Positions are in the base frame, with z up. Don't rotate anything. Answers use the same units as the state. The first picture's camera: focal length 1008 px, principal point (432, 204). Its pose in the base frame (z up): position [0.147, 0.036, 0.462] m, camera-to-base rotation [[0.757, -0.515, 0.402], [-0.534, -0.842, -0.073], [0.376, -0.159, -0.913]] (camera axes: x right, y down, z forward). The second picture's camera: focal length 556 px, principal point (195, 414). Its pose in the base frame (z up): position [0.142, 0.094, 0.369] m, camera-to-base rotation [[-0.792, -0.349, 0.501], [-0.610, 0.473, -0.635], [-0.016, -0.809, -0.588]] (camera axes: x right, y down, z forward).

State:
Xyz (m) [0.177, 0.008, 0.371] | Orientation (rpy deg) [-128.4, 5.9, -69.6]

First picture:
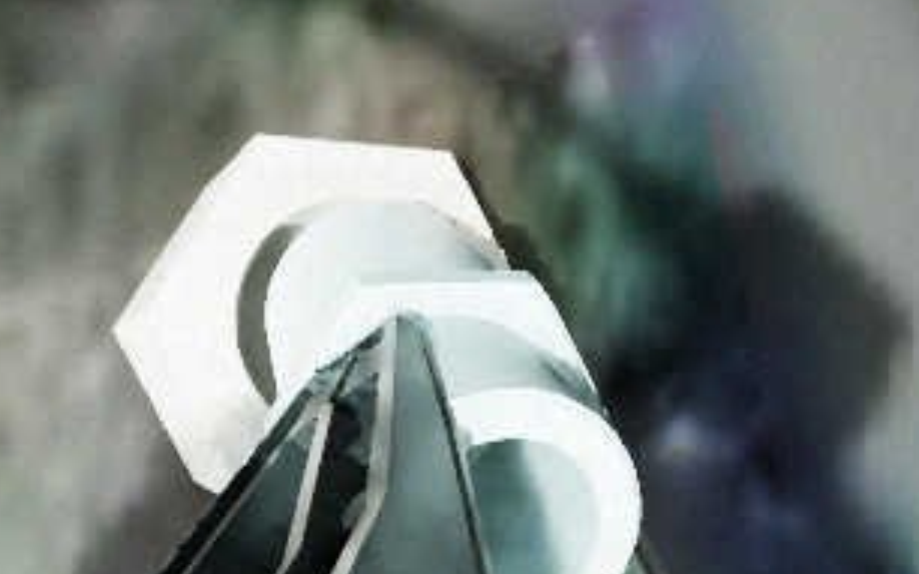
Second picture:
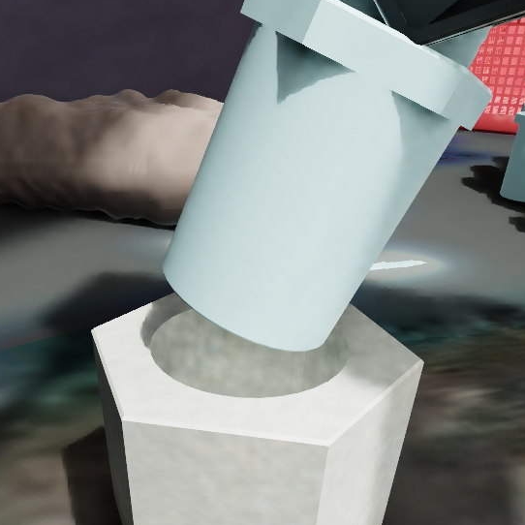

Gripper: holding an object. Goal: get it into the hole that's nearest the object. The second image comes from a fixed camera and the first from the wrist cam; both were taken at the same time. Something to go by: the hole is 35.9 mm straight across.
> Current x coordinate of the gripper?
0.177 m

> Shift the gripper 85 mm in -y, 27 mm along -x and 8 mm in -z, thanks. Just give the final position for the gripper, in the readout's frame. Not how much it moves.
[0.150, -0.077, 0.363]
